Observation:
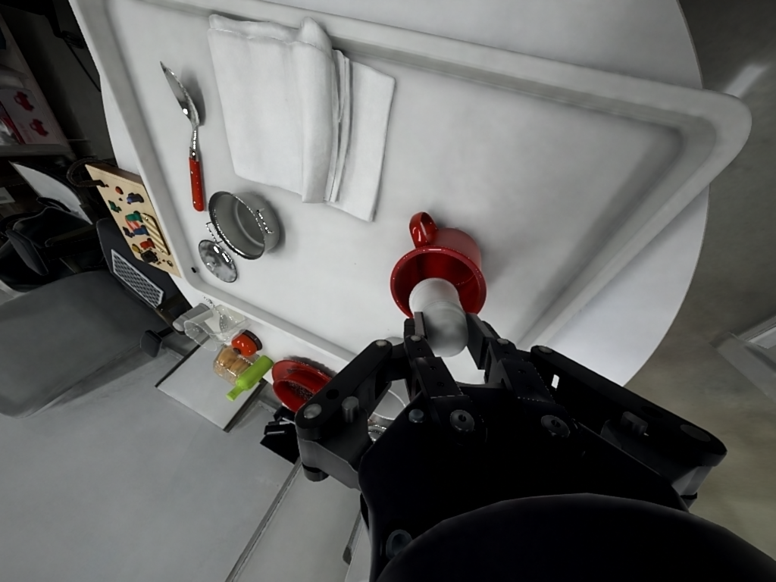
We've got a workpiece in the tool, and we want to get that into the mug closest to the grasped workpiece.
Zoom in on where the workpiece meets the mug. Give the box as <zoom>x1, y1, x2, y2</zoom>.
<zoom>370, 220, 540, 390</zoom>
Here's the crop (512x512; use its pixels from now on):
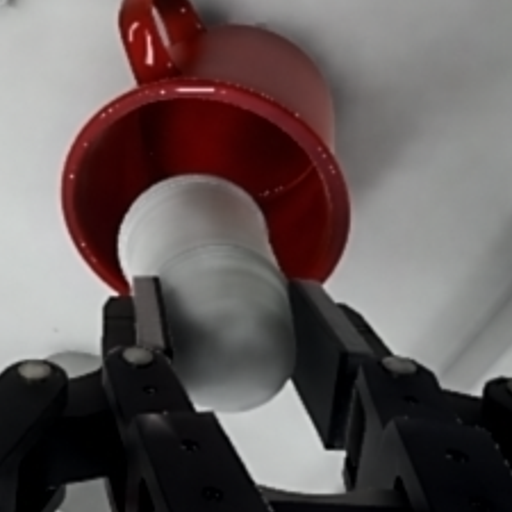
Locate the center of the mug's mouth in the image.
[194, 218]
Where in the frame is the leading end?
[192, 244]
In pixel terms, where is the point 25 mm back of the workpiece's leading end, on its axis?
[204, 277]
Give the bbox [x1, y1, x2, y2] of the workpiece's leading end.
[118, 173, 266, 310]
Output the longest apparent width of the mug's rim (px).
265
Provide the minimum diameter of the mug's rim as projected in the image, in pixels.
215
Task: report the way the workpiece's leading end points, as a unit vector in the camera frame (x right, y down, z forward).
[0.06, -0.32, 0.95]
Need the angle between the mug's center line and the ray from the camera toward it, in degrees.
33
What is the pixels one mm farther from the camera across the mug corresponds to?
2.6
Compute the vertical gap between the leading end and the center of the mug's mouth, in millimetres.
9.8
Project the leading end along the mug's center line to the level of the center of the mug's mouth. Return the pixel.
[198, 227]
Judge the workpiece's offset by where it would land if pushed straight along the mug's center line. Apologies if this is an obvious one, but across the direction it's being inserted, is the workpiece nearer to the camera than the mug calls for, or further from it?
further
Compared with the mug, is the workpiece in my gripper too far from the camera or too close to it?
It's too far from the camera.
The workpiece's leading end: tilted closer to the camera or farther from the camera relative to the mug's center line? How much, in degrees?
18° farther
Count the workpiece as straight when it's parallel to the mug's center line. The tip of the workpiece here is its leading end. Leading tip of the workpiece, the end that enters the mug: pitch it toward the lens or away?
Toward the lens
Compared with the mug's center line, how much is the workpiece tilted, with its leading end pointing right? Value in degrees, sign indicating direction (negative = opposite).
-14
